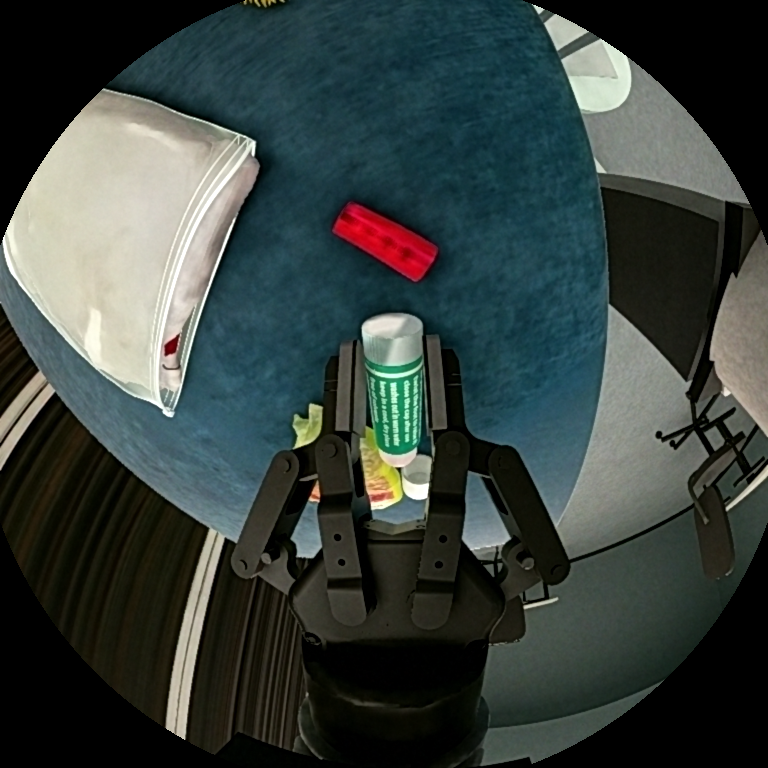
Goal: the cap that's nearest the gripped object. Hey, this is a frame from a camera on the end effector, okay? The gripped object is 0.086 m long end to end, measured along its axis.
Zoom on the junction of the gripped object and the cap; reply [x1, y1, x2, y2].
[290, 320, 520, 550]
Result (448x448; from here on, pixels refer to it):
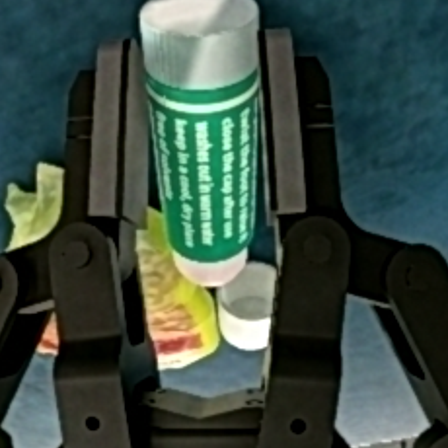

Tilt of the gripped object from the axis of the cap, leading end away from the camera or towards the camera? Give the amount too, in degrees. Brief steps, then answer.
Leading end at [210, 263]
50 mm back along its center line: [205, 138]
If it were straight, that would be at [204, 146]
The difference has a component of 7.6 px away from the camera
At about 2.69 px/mm, that's 7.6 / 2.69 = 2.8 mm
Its rear end leans asin(2.8 / 50) = 3° that way, so its leading end points towards the camera
Answer: Towards, 3°

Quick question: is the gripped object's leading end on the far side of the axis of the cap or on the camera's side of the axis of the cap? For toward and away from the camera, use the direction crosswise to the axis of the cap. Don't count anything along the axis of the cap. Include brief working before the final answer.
Leading end at [210, 263], cap at [252, 290]
Gap along the axis ≈ 29.9 mm
Pushed straight in, it lands at [213, 310]
Its miss has a component of 20.2 px towards the camera
Scale that way ≈ 2.33 px/mm
Offset = 20.2 / 2.33 = 8.7 mm
Answer: Camera's side

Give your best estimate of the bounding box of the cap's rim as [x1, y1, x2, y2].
[221, 265, 283, 316]

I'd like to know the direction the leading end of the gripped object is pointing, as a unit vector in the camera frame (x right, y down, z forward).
[0.06, 0.80, 0.60]
